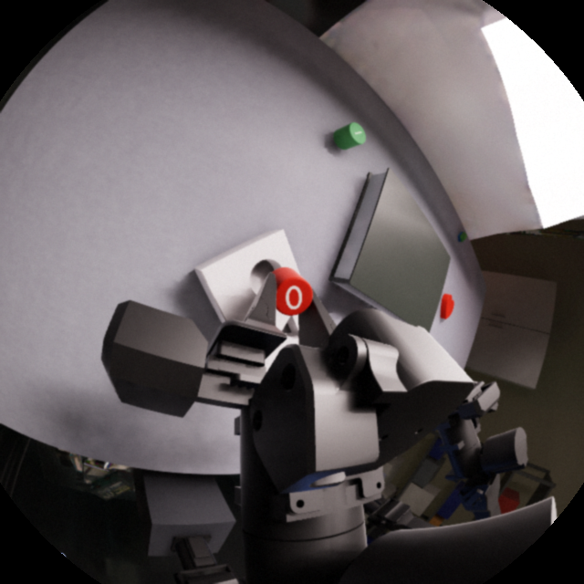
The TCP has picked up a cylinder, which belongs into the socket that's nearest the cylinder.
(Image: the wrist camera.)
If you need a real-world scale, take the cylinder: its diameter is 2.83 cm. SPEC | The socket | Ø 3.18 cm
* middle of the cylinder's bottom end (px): (283, 284)
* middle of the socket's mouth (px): (267, 278)
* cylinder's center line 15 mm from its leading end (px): (288, 290)
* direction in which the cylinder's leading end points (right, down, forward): [-0.29, -0.36, 0.89]
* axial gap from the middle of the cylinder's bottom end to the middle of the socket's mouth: 13.8 mm
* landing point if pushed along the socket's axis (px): (274, 282)
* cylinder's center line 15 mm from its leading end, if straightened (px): (293, 286)

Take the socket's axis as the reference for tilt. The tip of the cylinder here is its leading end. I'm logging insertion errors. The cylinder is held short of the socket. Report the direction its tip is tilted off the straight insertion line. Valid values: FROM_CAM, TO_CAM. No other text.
FROM_CAM

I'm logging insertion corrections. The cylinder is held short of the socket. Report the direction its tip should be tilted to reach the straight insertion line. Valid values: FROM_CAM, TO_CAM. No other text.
TO_CAM

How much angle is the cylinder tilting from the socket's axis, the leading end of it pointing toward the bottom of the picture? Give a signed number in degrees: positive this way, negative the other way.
-15

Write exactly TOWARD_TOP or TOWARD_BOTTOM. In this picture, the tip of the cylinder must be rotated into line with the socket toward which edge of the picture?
TOWARD_BOTTOM

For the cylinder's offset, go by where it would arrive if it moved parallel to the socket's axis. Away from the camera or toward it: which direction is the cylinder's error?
Away from the camera.
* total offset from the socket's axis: 7.4 mm
